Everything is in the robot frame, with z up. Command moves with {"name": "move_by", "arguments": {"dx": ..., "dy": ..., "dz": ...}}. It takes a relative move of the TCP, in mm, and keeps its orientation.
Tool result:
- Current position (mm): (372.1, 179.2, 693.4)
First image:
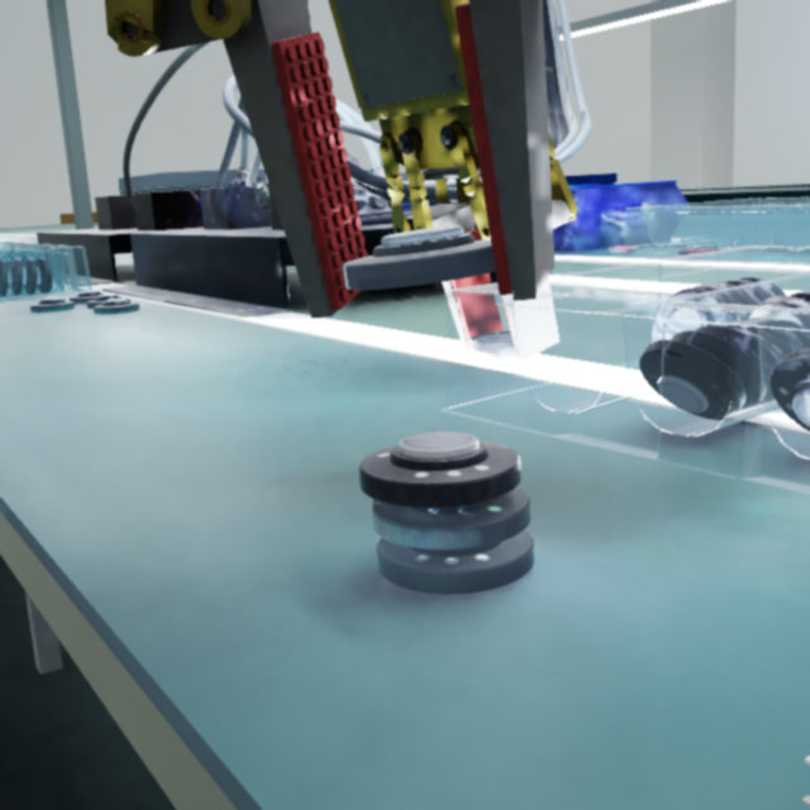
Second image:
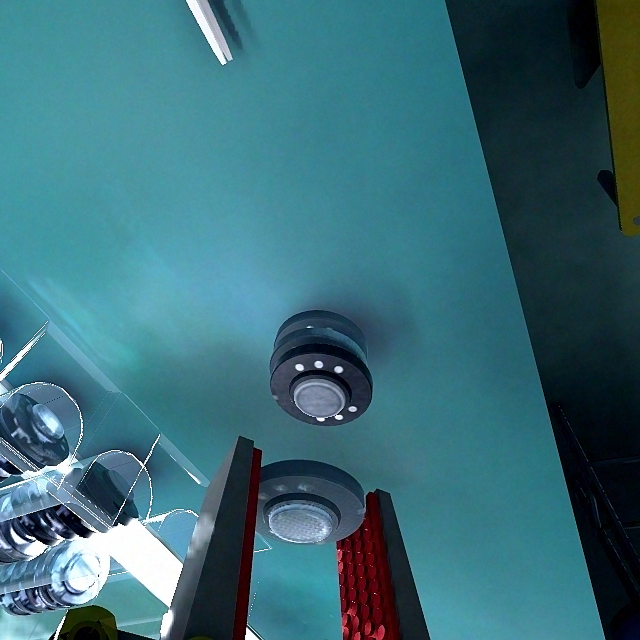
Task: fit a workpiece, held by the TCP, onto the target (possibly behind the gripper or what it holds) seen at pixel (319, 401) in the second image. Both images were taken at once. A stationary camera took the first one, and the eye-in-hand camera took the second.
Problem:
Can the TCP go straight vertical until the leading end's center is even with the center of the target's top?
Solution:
{"name": "move_by", "arguments": {"dx": 0.0, "dy": 0.0, "dz": -36.2}}
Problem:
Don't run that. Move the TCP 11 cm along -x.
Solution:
{"name": "move_by", "arguments": {"dx": -110.0, "dy": 0.0, "dz": 0.0}}
